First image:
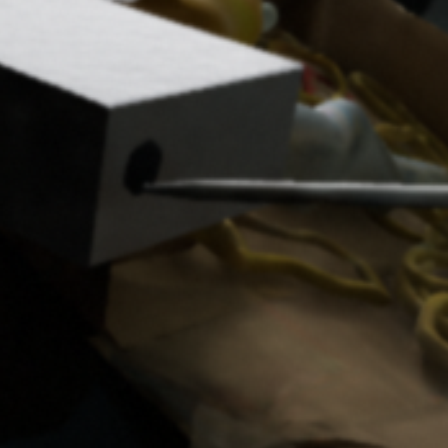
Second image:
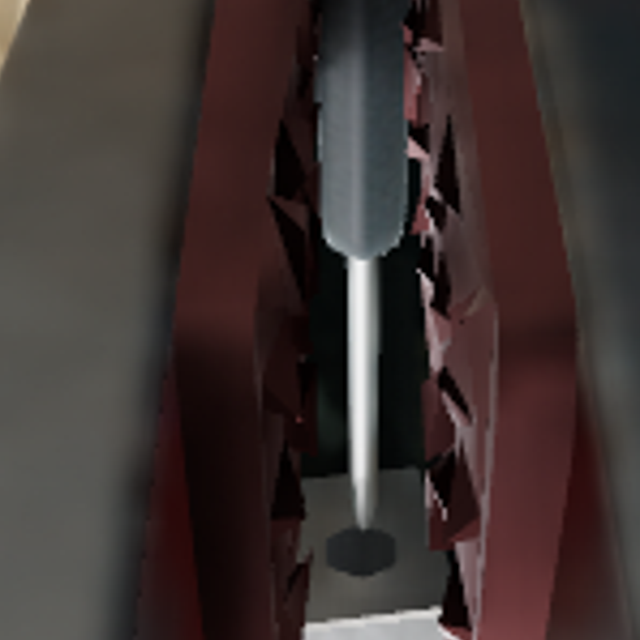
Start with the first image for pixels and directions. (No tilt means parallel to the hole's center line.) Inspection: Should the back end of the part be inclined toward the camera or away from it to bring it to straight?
The back end should be inclined 4.4° away from the camera.
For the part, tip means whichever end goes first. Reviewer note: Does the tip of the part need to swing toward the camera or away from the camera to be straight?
The tip needs to swing 4.4° toward the camera.
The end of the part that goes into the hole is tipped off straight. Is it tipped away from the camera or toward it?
away
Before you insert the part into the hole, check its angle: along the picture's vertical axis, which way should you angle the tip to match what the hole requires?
Up
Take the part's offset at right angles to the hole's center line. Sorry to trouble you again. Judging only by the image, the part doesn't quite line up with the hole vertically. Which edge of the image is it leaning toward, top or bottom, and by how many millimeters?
Bottom, 1.7 mm
